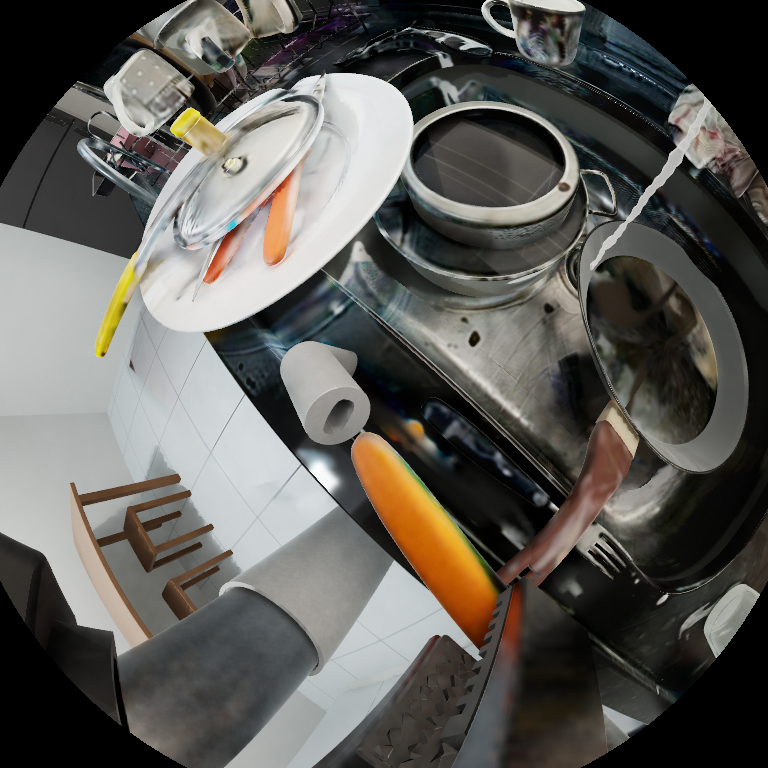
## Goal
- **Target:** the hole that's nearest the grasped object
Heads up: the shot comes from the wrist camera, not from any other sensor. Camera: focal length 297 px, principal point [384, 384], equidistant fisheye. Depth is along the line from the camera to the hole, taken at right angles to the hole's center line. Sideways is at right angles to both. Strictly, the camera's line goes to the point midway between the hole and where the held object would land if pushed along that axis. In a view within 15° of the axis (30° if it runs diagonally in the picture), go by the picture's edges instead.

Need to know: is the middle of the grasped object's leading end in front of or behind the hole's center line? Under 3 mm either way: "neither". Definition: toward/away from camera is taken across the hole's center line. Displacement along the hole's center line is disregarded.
in front
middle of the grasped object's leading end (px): [360, 441]
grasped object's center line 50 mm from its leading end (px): [444, 558]
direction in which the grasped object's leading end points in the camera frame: [-0.47, -0.49, 0.74]
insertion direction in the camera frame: [-0.48, -0.49, 0.73]
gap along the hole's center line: 22 mm
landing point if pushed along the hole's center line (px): [337, 406]
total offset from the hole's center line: 6 mm
